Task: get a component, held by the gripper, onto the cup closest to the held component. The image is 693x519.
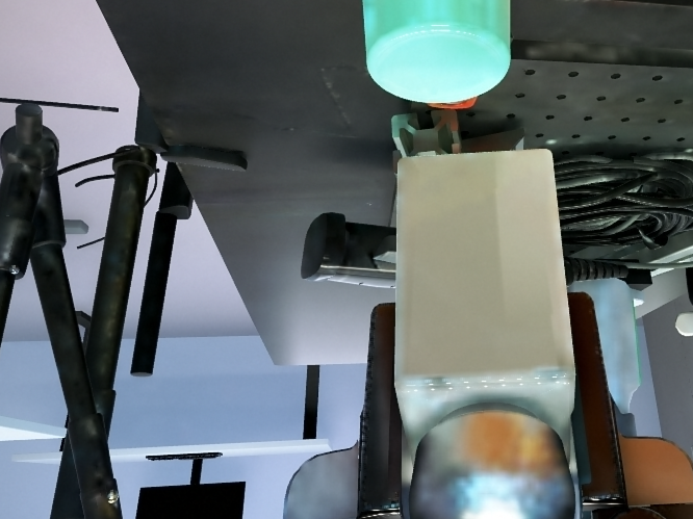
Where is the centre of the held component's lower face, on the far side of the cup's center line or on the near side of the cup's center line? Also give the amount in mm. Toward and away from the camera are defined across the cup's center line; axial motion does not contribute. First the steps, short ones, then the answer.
Leading end at [478, 209], cup at [439, 70]
Gap along the axis ≈ 40.1 mm
Pushed straight on, it lands at [470, 68]
Its miss has a component of 0.7 px to the near side
Scale that way ≈ 2.04 px/mm
Offset = 0.7 / 2.04 = 0.3 mm
Answer: 0.3 mm to the near side

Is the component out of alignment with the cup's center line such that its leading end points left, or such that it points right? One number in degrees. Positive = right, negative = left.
1

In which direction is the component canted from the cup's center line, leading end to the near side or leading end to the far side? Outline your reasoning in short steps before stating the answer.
If it were straight, the component would be seen about 69° from end-on
It's seen about 41° from end-on
Its rear end leans 69 - 41 = 28° to the near side, so its leading end points to the far side
Answer: Far side

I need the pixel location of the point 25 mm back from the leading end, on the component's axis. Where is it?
[482, 288]

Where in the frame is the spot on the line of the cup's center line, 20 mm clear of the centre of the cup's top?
[441, 136]
